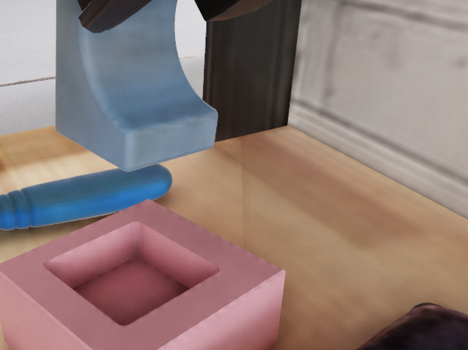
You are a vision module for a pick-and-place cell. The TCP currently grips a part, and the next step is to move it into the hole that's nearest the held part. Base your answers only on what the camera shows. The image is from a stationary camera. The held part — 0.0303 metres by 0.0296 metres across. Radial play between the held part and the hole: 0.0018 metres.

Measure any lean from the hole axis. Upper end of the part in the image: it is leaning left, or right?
right

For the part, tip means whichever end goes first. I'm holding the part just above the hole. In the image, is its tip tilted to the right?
No

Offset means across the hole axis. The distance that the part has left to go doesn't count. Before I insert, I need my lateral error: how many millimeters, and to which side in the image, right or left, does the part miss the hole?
1.7 mm, right

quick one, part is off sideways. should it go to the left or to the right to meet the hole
to the left

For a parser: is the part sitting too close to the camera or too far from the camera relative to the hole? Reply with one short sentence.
It is too far from the camera.
